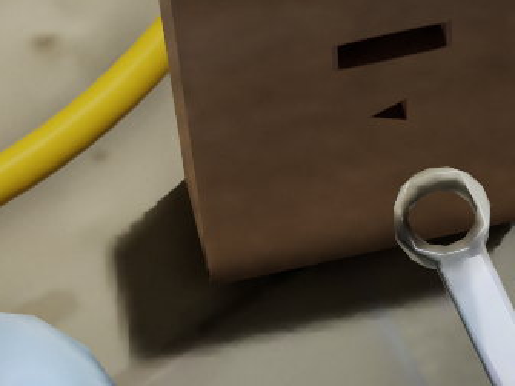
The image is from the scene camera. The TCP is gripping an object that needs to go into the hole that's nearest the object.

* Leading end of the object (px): [422, 176]
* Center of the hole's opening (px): [392, 46]
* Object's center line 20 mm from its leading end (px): [471, 278]
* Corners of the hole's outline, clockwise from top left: [337, 45], [446, 21], [446, 46], [338, 70]
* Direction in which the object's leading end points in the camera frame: [-0.37, -0.85, 0.37]
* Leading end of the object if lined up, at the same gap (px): [428, 174]
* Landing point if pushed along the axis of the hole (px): [386, 47]
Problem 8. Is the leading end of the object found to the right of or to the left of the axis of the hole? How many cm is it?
0.1 cm left
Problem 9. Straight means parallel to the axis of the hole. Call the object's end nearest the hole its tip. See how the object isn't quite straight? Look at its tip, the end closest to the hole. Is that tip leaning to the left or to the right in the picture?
Left
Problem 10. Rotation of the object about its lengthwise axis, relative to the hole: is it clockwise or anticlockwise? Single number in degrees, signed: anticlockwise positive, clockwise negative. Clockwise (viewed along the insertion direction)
3
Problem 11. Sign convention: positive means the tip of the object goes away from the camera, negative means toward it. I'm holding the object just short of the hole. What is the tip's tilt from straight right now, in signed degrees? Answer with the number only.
-9
